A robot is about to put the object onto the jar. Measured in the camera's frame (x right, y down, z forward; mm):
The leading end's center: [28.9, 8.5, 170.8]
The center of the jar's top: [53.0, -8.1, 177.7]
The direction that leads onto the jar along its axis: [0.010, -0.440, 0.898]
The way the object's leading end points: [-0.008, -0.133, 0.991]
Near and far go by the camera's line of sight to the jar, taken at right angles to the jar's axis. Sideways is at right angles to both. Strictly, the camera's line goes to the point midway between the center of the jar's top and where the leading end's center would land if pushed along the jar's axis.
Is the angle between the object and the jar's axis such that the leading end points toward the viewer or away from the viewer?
away

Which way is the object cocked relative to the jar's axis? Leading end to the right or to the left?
left

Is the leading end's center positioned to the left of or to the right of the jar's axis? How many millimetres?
left, 26.7 mm
